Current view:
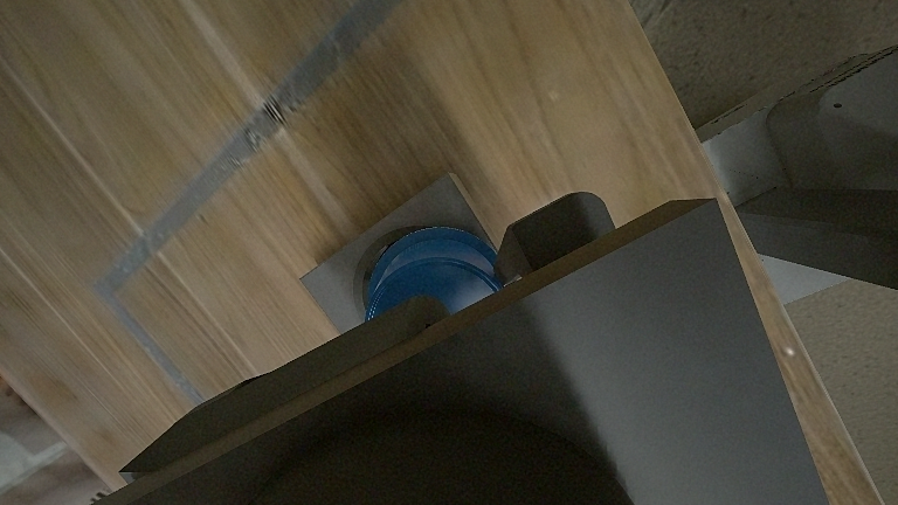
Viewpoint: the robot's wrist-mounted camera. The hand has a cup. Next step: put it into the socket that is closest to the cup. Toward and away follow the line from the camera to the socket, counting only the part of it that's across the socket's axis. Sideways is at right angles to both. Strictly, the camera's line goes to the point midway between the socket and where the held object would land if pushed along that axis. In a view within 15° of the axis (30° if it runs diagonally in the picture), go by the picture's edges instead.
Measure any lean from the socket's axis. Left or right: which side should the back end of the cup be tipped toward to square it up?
Left
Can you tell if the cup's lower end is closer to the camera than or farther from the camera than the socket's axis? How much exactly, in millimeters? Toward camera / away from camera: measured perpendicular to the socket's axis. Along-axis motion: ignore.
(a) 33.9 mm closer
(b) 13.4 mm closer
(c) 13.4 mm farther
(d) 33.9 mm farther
b
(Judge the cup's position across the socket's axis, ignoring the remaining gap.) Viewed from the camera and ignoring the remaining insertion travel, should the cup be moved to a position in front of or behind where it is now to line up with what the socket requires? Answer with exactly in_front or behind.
behind
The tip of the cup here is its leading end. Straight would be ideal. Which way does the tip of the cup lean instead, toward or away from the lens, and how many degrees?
Away from the lens, 11°
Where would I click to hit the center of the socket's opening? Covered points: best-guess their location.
(422, 299)
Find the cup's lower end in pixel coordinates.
(440, 297)
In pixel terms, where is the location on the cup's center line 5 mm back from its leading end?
(440, 299)
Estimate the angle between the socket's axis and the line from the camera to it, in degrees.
29 degrees
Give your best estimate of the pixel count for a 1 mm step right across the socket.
1.6
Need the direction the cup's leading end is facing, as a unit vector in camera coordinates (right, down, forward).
[-0.02, -0.14, 0.99]
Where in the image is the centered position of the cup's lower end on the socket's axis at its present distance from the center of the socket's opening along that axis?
(417, 307)
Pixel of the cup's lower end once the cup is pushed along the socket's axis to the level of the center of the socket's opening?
(444, 290)
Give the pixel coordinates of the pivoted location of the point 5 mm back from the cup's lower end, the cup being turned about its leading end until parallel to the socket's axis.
(438, 300)
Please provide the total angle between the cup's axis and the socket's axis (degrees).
12 degrees
